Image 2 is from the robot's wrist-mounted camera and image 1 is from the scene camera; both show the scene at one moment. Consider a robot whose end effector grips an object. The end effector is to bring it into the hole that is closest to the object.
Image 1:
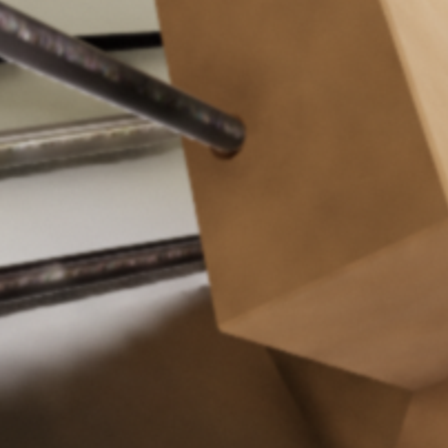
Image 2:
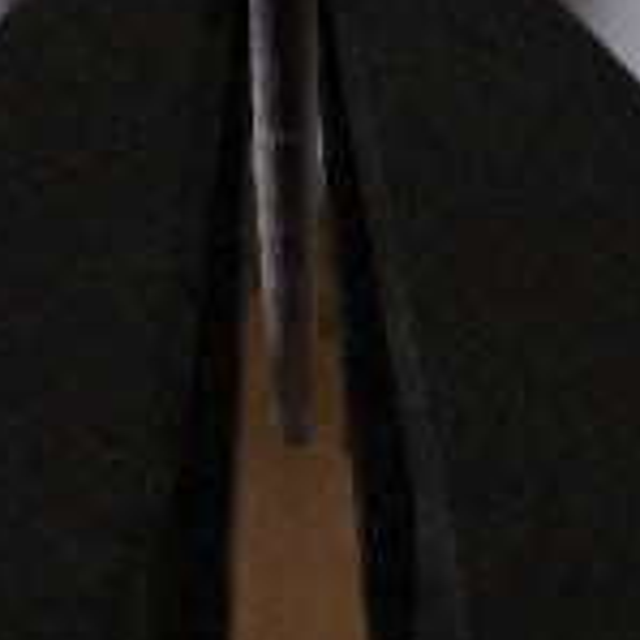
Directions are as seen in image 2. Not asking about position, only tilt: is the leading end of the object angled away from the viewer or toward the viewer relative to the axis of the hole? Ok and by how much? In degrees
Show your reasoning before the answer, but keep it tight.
If it were straight, the object would be seen about 21° from end-on
It's seen about 21° from end-on
Its rear end leans 21 - 21 = 0°
=> 0 degrees

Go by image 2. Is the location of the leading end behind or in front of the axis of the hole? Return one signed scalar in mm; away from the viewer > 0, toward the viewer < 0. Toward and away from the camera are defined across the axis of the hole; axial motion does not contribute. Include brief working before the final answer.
Image 2: leading end at [294, 433], hole at [366, 435]
Image 1: leading end at [238, 138], hole at [227, 136]
Let g be the gap along the axis, d the offset away from image 2's camera, and s the offset to the right in image 2
s ≈ -6.2 mm
In image 2 it looks -0.5 mm out along the axis: 0.36 g + 0.93 d + 0.03 s = -0.5
In image 1 it looks -1.1 mm out along the axis: 0.66 g + 0.26 d + 0.7 s = -1.1
Solving: g = 5.9 mm, d = -2.6 mm
=> -2.6

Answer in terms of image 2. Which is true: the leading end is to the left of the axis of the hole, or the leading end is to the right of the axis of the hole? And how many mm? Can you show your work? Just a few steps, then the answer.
Leading end at [294, 433], hole at [366, 435]
Gap along the axis ≈ 6.0 mm
Pushed straight in, it lands at [294, 458]
Its miss has a component of 70.6 px to the left
Scale that way ≈ 11.35 px/mm
Offset = 70.6 / 11.35 = 6.2 mm
=> 6.2 mm left

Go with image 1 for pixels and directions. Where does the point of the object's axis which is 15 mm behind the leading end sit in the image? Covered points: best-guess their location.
[145, 95]

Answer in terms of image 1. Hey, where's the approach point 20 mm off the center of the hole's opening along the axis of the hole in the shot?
[105, 81]

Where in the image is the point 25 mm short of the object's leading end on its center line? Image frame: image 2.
[291, 317]

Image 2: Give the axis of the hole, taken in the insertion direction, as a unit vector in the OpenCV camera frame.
[0.04, 0.60, 0.80]

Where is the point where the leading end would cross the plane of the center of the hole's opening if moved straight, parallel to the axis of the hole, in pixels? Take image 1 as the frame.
[272, 154]
